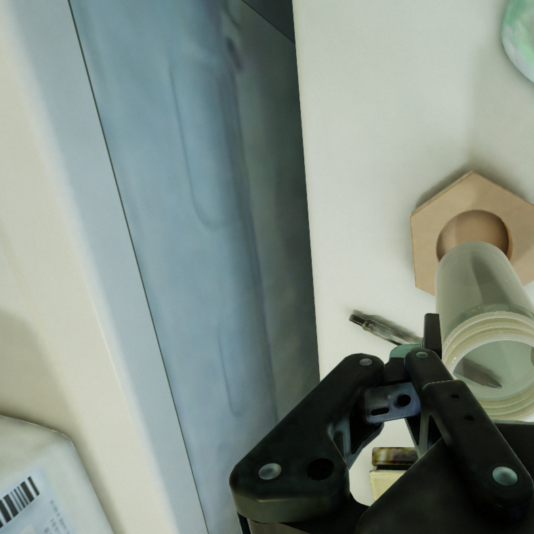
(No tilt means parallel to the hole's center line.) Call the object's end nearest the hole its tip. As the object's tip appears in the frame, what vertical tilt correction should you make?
Tip tilted down
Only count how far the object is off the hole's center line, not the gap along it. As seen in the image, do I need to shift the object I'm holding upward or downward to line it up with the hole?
upward
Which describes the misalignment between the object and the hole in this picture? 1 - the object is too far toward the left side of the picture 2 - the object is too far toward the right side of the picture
1
